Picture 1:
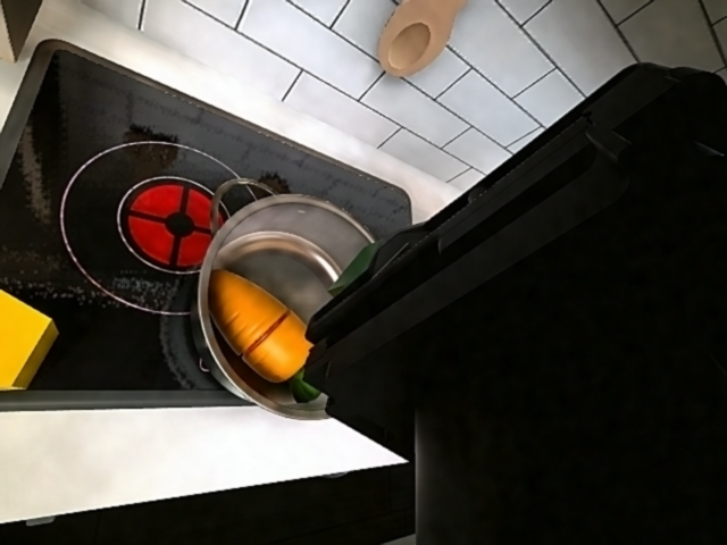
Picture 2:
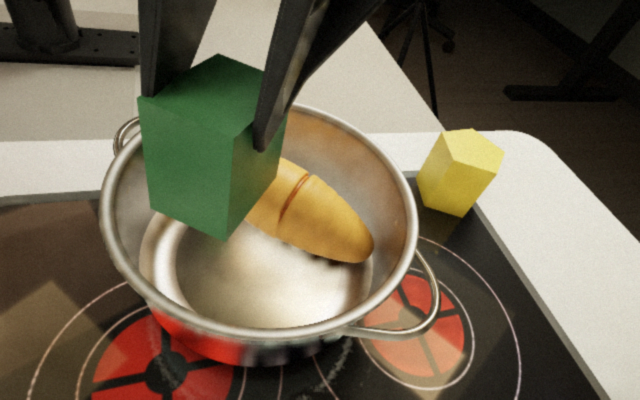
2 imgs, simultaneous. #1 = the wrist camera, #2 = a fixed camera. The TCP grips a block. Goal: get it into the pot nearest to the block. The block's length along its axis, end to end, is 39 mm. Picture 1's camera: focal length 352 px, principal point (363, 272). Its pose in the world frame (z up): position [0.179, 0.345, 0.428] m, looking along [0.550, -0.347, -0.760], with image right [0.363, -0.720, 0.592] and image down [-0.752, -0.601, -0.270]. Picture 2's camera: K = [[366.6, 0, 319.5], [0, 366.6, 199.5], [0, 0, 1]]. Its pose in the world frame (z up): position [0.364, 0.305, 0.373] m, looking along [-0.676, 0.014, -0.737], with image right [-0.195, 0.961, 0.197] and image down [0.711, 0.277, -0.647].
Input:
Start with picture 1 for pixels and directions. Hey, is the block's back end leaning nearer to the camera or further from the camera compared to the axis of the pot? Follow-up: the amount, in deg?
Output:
Nearer, 5 deg

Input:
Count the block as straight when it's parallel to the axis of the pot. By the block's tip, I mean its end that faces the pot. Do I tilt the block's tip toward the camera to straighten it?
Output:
Yes.

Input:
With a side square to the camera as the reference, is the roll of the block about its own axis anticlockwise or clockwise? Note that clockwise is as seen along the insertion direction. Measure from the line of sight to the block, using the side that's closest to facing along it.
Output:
Anticlockwise

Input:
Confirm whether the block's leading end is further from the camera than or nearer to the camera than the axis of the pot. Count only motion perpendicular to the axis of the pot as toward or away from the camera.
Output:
Further

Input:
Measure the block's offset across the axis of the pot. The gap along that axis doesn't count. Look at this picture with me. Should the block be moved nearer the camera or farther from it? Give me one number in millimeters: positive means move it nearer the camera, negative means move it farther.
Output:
+23.2 mm
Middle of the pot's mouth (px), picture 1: (319, 298)
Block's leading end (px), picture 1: (362, 285)
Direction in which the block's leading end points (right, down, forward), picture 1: [-0.55, 0.20, 0.81]
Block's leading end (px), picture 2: (219, 191)
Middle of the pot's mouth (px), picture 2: (272, 186)
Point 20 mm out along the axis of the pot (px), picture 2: (278, 148)
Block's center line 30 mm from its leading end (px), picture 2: (223, 116)
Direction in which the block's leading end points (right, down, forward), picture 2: [-0.22, 0.71, 0.67]
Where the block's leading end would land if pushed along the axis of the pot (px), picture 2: (219, 208)
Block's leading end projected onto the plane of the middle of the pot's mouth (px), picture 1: (352, 288)

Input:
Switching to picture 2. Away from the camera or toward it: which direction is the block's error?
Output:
Toward the camera.

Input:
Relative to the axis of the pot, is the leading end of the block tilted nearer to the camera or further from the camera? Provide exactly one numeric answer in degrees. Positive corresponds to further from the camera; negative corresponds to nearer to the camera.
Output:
-5

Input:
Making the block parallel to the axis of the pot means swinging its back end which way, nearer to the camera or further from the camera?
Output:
Nearer

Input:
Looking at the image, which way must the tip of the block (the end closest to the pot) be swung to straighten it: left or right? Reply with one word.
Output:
right

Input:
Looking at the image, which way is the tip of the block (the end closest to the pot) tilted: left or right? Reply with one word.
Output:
left
